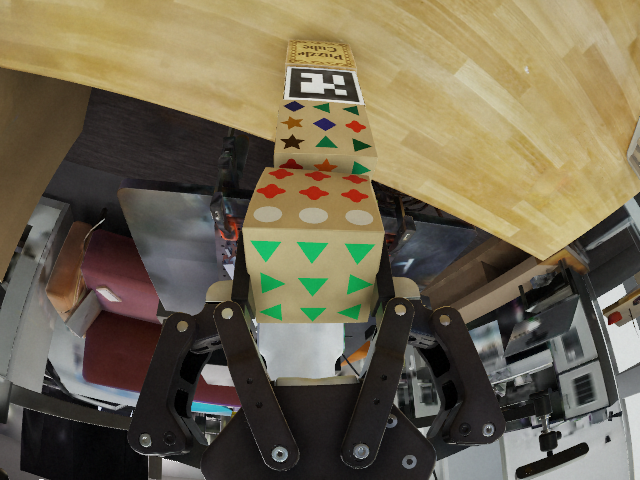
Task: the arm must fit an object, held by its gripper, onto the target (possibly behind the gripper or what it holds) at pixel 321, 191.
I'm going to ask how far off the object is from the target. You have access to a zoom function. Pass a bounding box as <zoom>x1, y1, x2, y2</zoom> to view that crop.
<zoom>180, 100, 420, 340</zoom>
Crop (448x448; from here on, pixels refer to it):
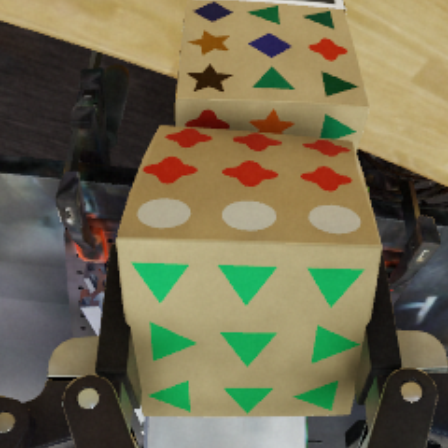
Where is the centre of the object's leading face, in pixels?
[246, 214]
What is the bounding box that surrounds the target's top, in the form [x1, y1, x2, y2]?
[174, 98, 371, 229]
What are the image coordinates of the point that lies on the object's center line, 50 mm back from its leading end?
[250, 324]
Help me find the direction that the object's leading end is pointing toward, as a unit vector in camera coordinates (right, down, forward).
[-0.04, -0.59, 0.81]
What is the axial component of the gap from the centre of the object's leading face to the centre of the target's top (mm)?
14.8 mm
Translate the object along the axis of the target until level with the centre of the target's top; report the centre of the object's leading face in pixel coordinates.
[245, 179]
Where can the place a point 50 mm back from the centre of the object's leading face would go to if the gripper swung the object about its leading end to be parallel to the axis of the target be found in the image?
[250, 364]
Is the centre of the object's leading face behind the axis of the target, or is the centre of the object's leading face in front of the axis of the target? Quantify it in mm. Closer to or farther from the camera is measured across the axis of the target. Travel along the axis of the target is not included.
behind, 3.3 mm
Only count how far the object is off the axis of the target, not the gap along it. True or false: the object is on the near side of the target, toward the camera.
False
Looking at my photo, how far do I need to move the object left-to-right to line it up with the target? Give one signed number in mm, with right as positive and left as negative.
+6.3 mm
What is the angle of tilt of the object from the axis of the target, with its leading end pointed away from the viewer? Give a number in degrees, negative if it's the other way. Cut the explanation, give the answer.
19
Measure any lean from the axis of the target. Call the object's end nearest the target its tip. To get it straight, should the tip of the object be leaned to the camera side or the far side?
Lean it 19° to the camera side.
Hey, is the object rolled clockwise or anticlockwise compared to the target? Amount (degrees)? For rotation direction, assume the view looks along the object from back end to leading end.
clockwise, 1°
